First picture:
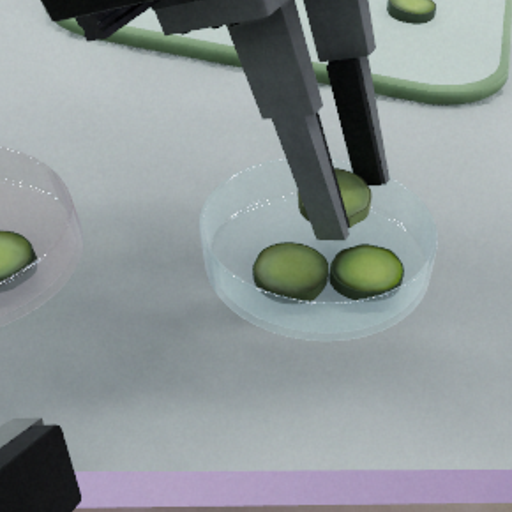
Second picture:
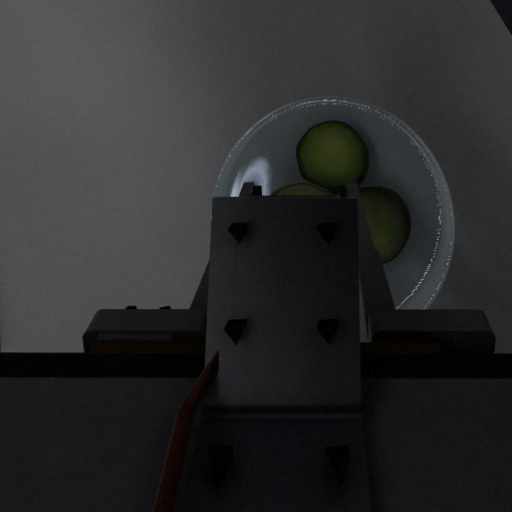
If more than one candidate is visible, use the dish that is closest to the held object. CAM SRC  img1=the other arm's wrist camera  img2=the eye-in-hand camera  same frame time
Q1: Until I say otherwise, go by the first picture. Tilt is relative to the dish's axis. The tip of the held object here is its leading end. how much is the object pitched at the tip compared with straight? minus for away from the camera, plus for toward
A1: -4°
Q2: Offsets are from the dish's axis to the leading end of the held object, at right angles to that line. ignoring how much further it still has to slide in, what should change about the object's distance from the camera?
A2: make it closer
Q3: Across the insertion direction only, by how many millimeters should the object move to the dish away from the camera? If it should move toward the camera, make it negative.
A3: -10.2 mm
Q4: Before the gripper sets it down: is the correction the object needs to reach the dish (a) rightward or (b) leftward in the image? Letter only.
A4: b
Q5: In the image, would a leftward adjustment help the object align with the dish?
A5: Yes
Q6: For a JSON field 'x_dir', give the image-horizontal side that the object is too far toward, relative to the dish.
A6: right
